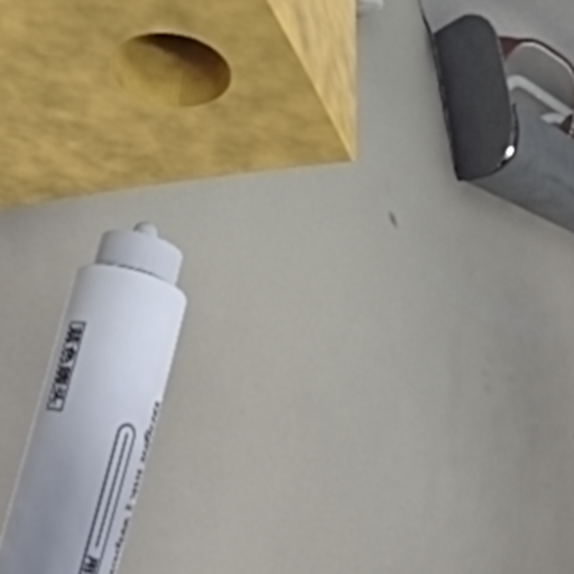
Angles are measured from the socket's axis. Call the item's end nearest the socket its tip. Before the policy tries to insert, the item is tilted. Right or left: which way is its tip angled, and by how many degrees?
Right, 5.7 degrees
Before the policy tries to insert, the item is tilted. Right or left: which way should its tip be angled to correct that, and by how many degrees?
Left, 5.7 degrees
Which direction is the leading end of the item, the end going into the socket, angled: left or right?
right
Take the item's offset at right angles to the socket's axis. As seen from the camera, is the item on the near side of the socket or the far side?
far
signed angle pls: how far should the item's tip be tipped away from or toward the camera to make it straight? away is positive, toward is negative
+7.0°
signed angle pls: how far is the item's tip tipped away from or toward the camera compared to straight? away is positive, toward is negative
-7.0°
